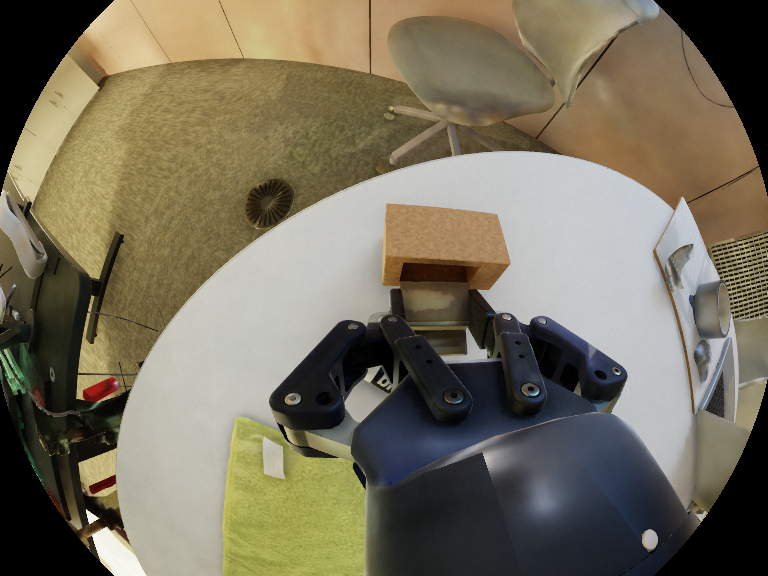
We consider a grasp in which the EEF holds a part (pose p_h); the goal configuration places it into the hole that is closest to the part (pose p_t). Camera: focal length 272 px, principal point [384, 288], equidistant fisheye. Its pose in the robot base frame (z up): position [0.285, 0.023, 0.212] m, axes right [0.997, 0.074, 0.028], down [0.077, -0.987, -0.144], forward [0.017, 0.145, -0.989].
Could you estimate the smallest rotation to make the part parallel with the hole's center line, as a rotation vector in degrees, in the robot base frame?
[-5, -1, -1]

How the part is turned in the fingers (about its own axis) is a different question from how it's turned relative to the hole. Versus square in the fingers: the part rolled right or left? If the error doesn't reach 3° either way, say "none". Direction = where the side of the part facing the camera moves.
none

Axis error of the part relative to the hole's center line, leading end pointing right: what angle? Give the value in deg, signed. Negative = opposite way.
0

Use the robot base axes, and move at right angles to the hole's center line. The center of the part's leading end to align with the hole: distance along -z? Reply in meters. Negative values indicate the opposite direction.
-0.0096

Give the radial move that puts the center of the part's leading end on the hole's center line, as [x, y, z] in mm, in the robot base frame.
[1.8, 3.4, 9.6]

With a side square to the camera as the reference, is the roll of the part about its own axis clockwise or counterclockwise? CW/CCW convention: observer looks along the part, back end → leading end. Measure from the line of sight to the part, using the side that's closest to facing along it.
Clockwise

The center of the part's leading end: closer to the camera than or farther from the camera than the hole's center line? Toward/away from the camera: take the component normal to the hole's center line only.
Farther

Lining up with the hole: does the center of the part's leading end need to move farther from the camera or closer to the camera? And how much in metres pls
0.0094 m closer

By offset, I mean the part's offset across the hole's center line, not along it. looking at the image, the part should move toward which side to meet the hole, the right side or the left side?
the right side

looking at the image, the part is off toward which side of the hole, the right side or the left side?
the left side

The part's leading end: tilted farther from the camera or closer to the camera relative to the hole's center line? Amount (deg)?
5° closer

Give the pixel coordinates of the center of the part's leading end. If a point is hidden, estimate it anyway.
[432, 287]

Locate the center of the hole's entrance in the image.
[438, 274]

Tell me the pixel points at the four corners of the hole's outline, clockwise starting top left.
[403, 262], [479, 266], [468, 284], [399, 281]

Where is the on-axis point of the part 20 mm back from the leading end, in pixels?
[434, 317]

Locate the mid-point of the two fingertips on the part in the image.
[432, 301]

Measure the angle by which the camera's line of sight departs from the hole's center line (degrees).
60

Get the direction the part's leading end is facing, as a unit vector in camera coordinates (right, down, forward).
[0.00, -0.92, 0.38]

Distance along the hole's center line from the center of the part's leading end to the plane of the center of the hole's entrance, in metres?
0.0035 m

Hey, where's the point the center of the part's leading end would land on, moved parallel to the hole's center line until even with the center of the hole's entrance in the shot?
[432, 282]
